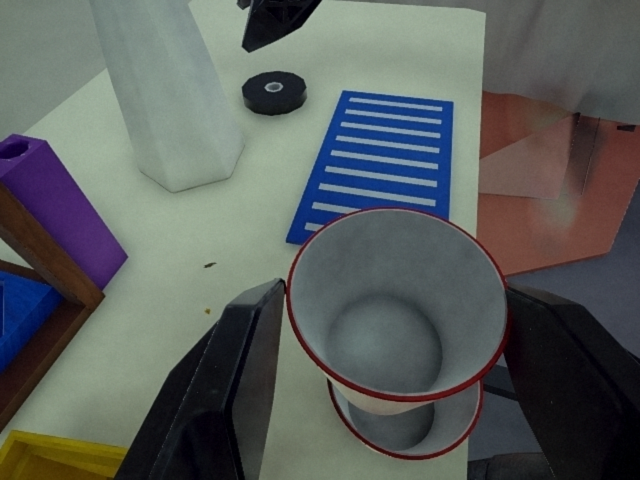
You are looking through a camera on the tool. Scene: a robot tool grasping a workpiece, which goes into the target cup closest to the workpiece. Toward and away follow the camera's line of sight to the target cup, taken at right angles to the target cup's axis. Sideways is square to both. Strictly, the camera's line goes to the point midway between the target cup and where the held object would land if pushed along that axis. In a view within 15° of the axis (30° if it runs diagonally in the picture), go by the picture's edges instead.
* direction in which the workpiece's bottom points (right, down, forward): [0.06, 0.62, 0.78]
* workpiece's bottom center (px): (380, 361)
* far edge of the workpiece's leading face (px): (396, 318)
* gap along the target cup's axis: 3.4 mm
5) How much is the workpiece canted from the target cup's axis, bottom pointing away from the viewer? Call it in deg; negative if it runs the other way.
1
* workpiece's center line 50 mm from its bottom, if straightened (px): (401, 284)
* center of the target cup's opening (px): (403, 372)
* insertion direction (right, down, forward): [0.02, 0.63, 0.78]
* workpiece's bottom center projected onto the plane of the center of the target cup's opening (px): (379, 365)
